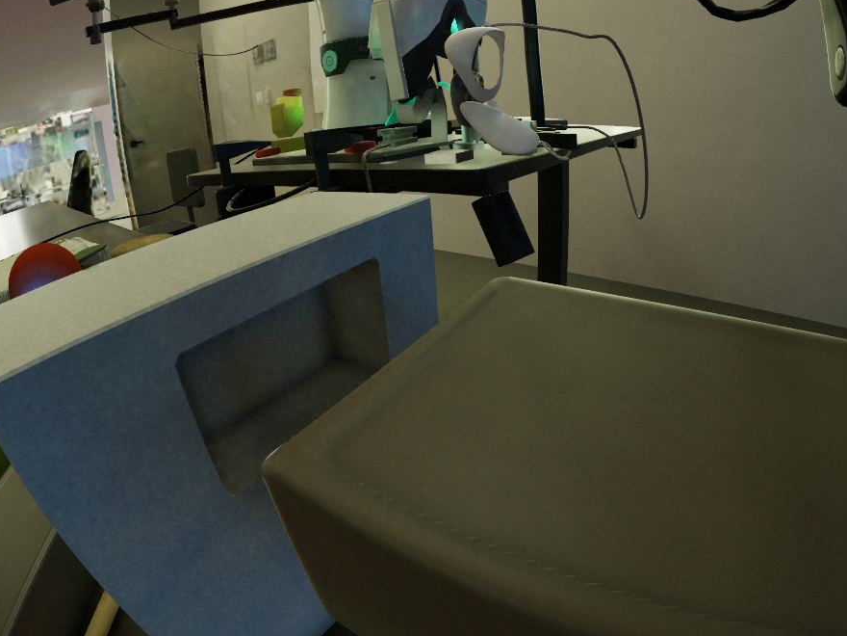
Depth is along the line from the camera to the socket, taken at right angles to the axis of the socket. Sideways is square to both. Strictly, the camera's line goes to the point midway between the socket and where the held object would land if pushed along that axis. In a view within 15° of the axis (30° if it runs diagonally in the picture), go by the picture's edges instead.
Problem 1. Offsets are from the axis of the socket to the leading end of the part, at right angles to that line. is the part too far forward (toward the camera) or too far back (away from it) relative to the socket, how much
too far forward, 9.6 mm

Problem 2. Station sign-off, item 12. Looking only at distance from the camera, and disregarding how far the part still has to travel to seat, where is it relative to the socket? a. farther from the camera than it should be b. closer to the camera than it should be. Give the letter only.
b
